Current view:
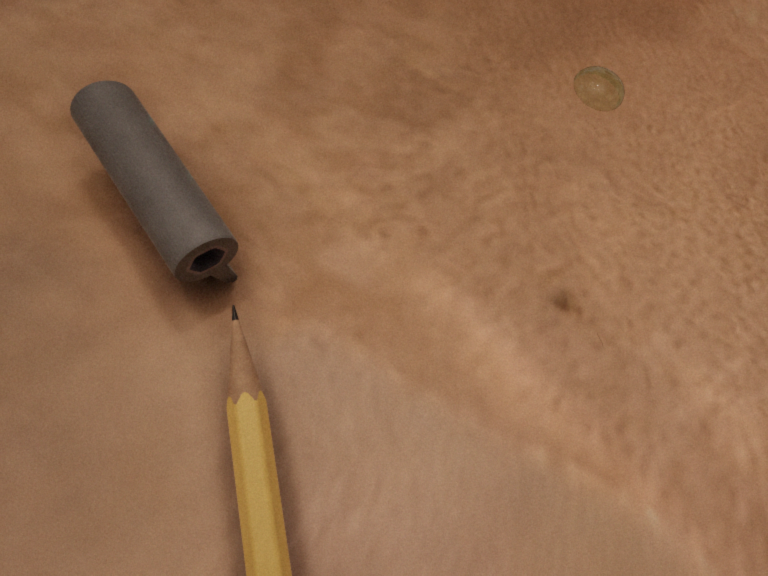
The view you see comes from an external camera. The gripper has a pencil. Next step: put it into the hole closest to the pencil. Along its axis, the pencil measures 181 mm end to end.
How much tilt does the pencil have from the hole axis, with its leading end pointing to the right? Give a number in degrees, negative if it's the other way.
+23.5
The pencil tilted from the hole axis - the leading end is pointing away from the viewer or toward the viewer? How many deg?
away, 0.5 degrees
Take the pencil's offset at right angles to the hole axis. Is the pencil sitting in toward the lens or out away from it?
in
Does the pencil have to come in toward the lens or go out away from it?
out
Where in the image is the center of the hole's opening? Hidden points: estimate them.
[207, 260]
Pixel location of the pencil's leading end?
[233, 304]
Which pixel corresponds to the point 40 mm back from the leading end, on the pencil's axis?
[260, 510]
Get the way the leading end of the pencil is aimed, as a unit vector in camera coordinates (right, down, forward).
[-0.22, -0.92, 0.31]
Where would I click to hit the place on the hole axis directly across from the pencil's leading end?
[240, 309]
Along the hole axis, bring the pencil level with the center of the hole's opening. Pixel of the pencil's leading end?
[199, 254]
